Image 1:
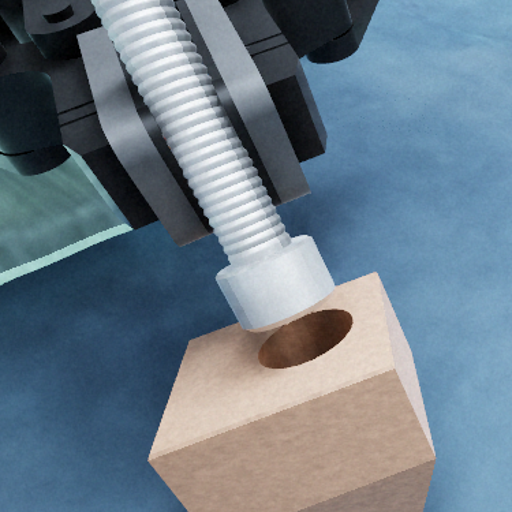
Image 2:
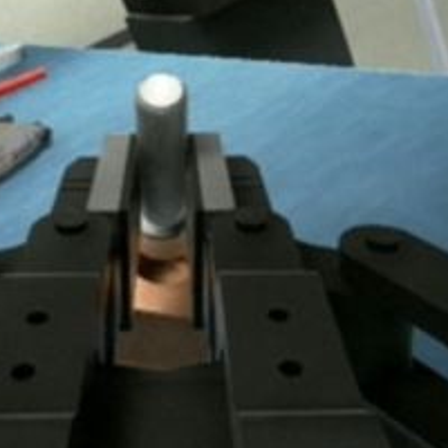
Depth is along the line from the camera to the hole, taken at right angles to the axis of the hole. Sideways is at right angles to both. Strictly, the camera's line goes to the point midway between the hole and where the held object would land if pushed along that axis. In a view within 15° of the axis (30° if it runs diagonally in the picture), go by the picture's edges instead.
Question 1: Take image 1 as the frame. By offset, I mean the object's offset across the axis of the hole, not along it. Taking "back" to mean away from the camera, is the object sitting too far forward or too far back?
too far forward

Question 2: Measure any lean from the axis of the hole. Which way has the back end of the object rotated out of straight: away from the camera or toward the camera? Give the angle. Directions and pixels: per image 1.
Away from the camera, 12°

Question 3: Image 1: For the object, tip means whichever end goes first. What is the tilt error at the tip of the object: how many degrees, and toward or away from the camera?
12° toward the camera

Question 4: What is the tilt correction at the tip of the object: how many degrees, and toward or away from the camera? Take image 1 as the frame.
12° away from the camera
